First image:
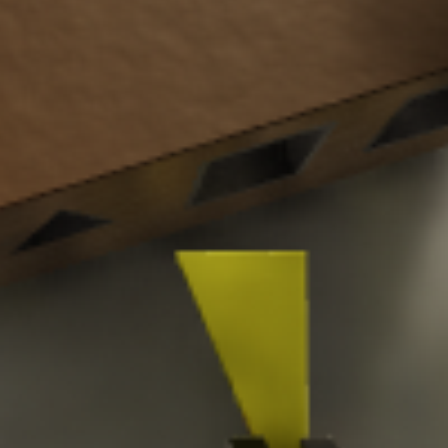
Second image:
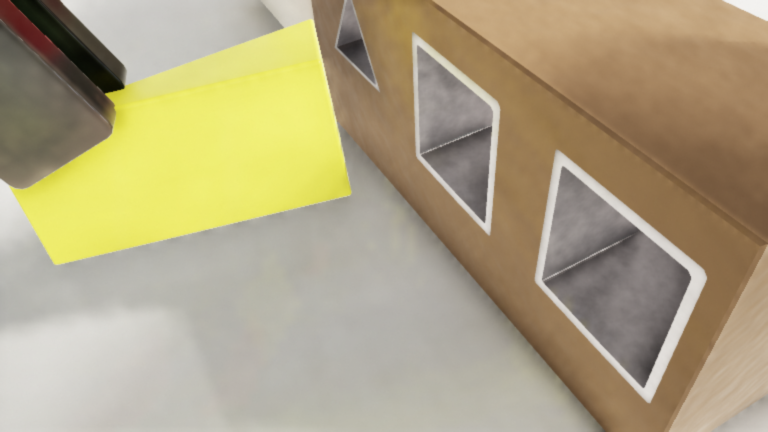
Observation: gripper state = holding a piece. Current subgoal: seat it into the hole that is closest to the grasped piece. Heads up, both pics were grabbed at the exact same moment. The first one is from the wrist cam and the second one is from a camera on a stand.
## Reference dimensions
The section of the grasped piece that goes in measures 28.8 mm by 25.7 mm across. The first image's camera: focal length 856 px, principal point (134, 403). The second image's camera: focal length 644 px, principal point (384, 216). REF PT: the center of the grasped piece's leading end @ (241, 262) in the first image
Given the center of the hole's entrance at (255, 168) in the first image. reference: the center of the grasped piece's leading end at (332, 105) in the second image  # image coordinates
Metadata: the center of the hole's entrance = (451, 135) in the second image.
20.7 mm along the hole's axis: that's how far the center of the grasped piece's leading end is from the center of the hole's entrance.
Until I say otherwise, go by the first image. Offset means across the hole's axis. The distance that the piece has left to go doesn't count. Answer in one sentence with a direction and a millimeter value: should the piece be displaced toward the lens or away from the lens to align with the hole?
It should be displaced 12 mm away from the lens.
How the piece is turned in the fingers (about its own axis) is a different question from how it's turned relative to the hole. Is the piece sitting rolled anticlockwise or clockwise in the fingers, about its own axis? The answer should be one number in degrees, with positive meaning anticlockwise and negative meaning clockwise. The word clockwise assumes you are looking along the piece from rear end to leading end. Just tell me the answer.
8.5
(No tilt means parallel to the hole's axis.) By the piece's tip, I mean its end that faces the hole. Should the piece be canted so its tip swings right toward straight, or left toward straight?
Left
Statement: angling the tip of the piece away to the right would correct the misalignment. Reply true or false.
false
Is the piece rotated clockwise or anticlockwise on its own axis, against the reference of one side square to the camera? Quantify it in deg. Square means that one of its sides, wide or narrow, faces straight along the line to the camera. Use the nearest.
1.3 degrees anticlockwise
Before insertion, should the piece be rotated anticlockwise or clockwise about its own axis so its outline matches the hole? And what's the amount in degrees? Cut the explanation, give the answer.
12.1 degrees clockwise
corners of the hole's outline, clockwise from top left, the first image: (208, 162), (330, 124), (295, 173), (191, 206)
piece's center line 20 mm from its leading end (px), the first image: (241, 357)
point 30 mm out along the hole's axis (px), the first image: (299, 294)
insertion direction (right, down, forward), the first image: [-0.32, -0.95, 0.05]
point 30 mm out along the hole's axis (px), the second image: (321, 188)
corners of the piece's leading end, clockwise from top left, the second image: (312, 17), (340, 139), (352, 196), (320, 58)
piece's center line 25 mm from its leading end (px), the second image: (209, 131)
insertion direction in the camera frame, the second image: [0.87, -0.38, 0.30]
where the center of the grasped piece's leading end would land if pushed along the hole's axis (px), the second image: (420, 73)
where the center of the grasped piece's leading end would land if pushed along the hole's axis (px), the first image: (210, 171)
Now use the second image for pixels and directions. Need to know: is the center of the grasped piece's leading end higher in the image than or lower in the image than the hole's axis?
higher
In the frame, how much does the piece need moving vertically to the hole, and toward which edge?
14 mm, toward the bottom edge
